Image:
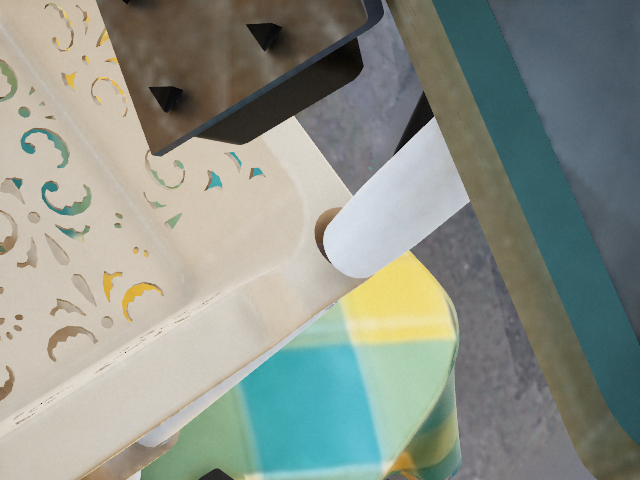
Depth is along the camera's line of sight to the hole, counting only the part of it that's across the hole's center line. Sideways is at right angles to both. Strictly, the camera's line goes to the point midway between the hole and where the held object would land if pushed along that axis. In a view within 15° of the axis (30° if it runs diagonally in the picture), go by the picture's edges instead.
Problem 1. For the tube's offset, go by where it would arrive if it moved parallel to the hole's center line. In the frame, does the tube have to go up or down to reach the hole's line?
It has to go up in the frame.
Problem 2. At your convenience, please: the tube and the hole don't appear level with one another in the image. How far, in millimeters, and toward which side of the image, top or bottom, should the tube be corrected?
Toward the top, 2 mm
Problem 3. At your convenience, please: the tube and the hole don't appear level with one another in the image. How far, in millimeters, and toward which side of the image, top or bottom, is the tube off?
Toward the bottom, 2 mm
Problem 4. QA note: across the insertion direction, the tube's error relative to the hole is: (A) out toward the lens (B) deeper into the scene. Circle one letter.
A
